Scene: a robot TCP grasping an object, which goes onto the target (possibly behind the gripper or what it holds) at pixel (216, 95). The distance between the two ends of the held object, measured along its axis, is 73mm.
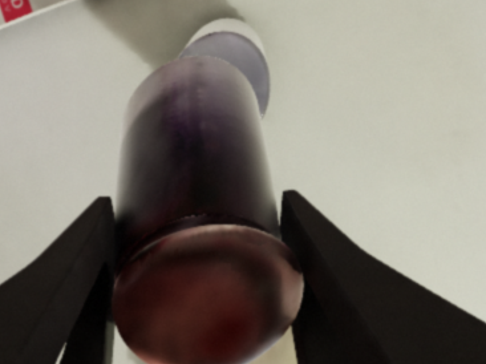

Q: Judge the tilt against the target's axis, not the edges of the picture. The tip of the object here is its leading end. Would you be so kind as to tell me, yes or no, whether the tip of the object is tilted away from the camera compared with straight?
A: No
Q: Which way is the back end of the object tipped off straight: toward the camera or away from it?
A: The back end is tipped away from the camera.
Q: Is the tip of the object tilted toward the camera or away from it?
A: toward
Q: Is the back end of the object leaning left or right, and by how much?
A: Right, 11°
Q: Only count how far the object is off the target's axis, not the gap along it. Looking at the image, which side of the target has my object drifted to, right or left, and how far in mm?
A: Left, 5.9 mm
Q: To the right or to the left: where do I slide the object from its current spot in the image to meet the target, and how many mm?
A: To the right, 5.9 mm
